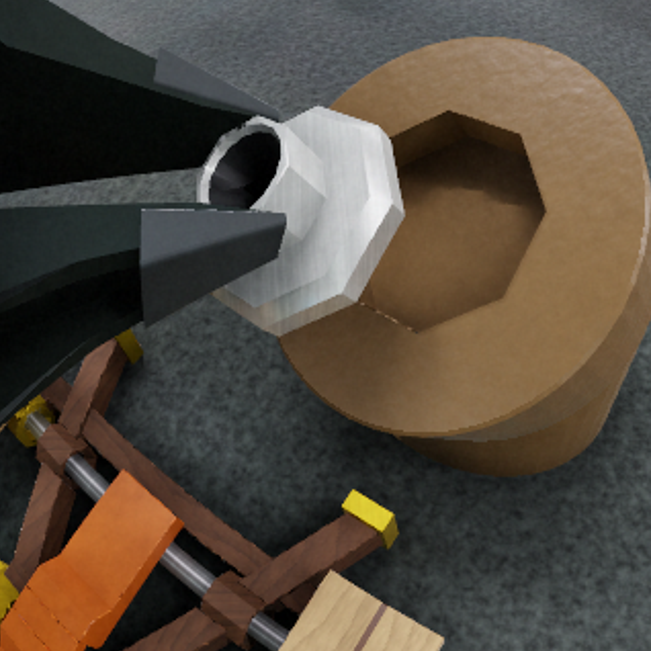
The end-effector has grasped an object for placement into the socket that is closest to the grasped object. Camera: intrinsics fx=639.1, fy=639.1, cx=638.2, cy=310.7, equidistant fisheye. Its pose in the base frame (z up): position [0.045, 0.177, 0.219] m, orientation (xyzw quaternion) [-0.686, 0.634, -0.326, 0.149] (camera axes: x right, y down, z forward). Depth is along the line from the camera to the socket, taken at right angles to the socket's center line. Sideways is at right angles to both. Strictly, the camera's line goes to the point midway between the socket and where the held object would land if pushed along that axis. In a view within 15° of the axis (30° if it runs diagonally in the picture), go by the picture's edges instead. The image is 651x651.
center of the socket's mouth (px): [431, 214]
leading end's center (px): [303, 221]
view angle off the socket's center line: 33°
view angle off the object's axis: 44°
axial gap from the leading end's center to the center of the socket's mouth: 20.6 mm
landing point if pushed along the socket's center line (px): [352, 250]
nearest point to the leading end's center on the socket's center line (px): [390, 178]

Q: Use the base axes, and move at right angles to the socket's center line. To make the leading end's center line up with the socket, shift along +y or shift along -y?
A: -y

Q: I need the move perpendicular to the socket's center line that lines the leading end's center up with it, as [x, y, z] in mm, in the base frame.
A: [5.2, -18.3, 10.5]

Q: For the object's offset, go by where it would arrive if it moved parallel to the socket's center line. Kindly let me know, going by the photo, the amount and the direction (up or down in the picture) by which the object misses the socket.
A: Down, 17.5 mm

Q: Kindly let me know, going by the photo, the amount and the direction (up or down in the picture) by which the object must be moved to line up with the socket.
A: Up, 17.5 mm

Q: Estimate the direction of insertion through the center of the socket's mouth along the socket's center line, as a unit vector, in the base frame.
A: [0.45, -0.35, -0.82]

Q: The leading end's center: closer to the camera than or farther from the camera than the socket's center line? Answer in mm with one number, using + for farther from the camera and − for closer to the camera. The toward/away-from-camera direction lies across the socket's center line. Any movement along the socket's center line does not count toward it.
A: 12.9

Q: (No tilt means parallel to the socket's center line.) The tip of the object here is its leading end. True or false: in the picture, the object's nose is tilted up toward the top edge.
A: False
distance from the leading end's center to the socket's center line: 21.7 mm
